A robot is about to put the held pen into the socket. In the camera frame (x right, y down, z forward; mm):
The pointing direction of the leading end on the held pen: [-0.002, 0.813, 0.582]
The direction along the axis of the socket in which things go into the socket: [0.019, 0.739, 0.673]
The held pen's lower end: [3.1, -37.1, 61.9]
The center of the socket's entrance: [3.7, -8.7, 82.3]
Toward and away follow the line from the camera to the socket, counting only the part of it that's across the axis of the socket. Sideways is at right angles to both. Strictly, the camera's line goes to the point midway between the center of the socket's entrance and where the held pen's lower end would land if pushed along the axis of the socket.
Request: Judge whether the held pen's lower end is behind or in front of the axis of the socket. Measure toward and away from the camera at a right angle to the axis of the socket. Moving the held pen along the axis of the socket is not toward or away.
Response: Behind
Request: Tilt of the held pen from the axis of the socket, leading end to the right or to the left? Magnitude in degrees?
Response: Left, 1°
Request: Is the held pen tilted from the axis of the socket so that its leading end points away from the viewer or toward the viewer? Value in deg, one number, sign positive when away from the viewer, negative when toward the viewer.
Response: -7
